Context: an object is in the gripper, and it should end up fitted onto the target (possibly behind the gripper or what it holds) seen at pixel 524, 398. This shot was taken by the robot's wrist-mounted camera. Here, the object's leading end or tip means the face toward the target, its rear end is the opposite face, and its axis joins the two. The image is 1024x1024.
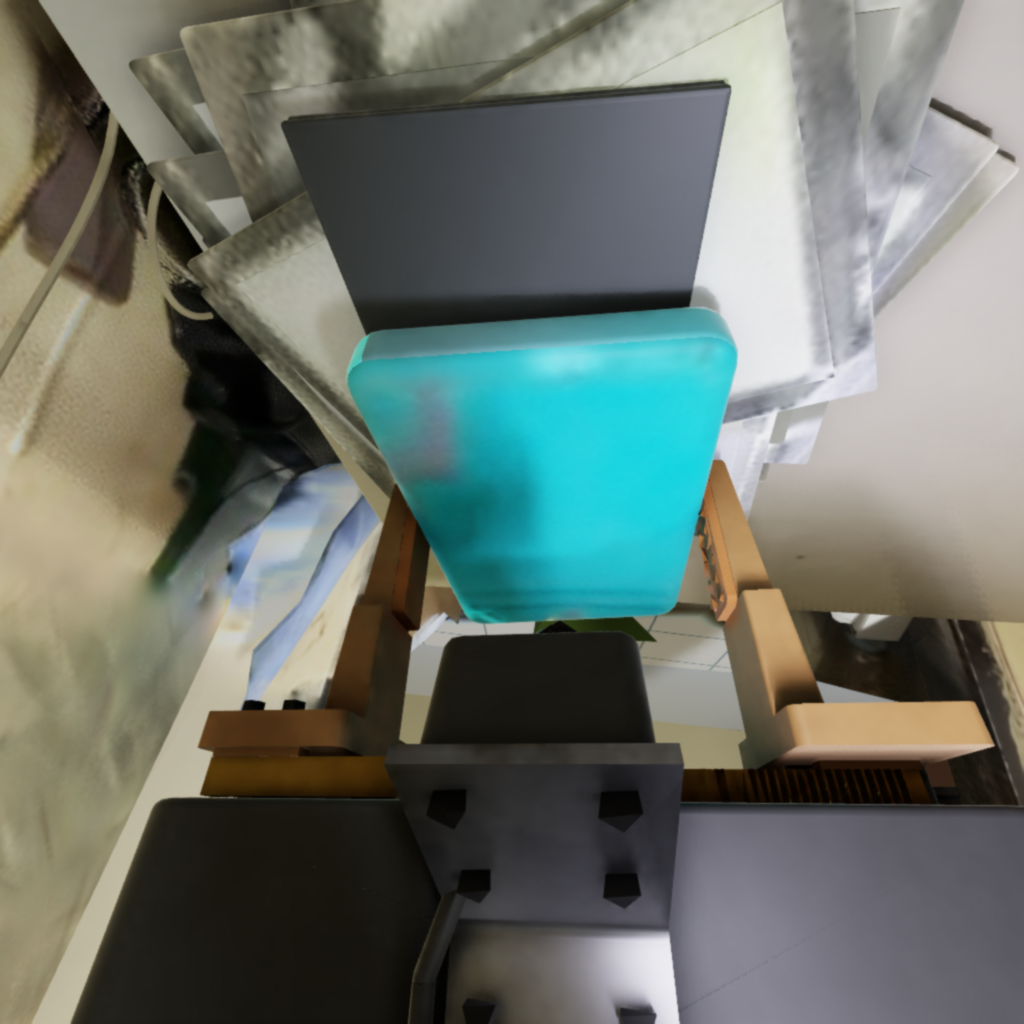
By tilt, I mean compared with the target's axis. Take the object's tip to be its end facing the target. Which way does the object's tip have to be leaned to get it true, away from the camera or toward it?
Toward
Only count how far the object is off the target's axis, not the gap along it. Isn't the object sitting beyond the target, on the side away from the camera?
Yes
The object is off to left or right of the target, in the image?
Right
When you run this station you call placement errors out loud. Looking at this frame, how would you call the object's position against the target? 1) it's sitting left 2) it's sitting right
2
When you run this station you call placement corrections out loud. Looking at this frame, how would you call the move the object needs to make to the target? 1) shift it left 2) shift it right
1
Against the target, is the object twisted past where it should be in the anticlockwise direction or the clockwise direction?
anticlockwise
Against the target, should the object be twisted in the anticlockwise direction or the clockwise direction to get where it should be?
clockwise
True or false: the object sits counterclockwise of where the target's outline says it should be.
True.
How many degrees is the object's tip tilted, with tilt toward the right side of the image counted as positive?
-6°
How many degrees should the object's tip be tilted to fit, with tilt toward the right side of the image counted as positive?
6°
